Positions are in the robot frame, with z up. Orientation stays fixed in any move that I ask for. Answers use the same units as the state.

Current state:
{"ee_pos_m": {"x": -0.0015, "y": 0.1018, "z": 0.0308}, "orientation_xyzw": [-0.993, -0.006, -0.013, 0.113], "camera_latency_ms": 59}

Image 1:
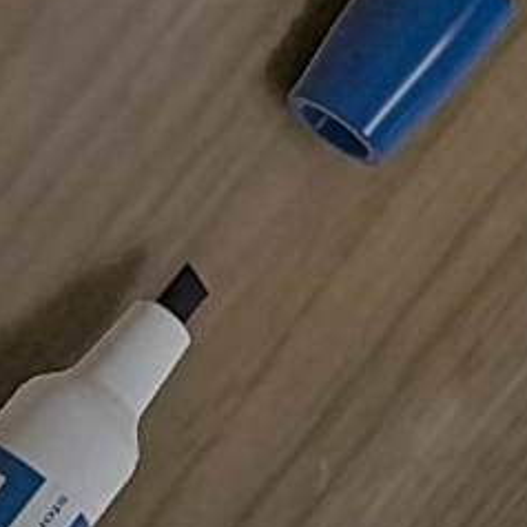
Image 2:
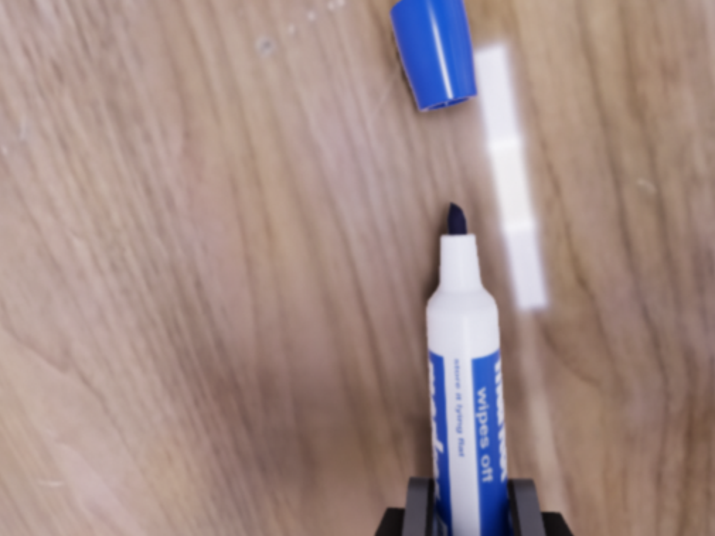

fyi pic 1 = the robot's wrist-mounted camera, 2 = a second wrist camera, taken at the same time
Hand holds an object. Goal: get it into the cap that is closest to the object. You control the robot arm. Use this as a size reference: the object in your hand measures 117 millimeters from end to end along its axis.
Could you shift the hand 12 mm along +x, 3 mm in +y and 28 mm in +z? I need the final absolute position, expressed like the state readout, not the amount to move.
{"x": 0.0105, "y": 0.1048, "z": 0.0588}
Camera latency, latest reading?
59 ms
